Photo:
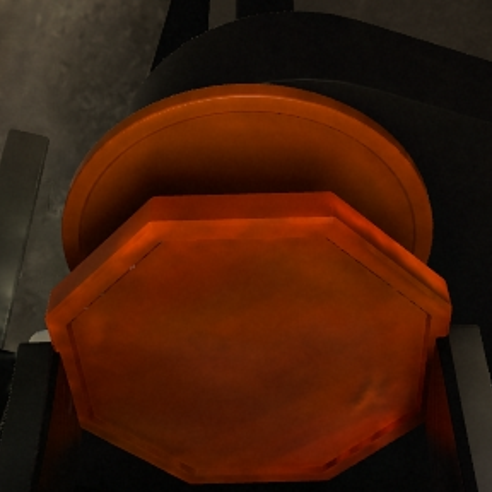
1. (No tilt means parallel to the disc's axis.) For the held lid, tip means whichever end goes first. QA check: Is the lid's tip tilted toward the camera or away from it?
The tip is tilted 3.1° away from the camera.
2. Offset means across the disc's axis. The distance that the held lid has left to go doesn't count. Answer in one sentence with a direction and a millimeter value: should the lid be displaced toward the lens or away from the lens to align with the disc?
It should be displaced 4.3 mm toward the lens.
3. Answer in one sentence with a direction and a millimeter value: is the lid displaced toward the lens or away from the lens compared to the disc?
It is displaced 4.3 mm away from the lens.
